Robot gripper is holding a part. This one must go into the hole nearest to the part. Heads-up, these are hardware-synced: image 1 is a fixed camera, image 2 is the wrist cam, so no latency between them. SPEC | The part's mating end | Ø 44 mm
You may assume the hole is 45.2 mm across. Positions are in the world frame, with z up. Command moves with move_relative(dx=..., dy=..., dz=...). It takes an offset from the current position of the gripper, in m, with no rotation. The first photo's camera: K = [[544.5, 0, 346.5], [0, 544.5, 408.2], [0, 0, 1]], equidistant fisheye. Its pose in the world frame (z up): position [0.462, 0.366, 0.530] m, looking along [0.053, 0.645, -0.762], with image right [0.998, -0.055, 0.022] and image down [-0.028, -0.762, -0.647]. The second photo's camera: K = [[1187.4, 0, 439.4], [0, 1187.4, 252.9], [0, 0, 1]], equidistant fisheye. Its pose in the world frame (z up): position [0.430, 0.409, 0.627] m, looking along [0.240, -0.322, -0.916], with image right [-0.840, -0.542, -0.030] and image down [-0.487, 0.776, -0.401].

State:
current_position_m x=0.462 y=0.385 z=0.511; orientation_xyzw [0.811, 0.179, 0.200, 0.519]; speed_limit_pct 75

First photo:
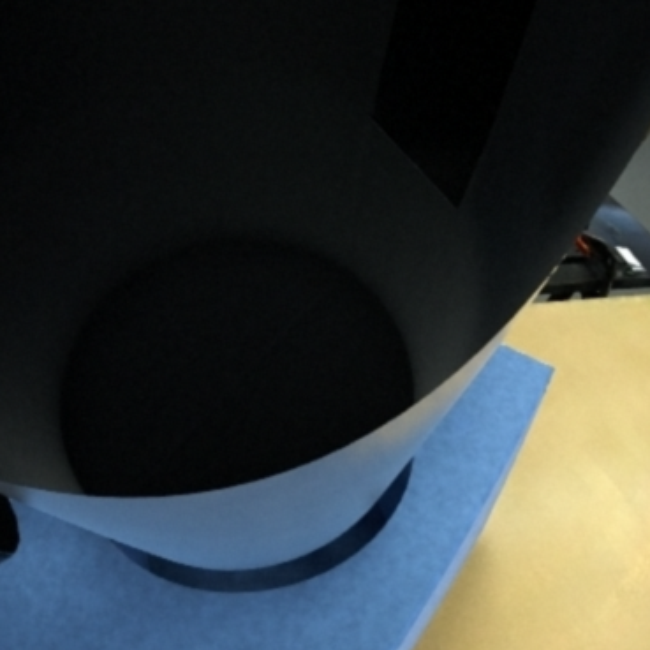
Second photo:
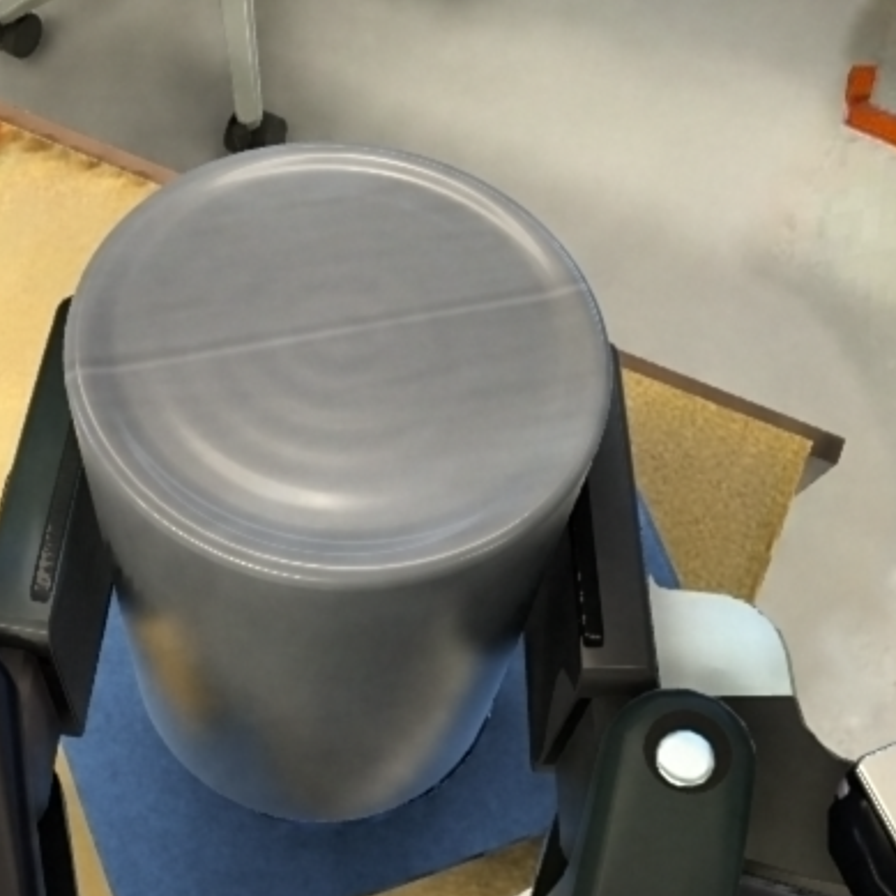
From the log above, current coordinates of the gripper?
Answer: x=0.462 y=0.385 z=0.511
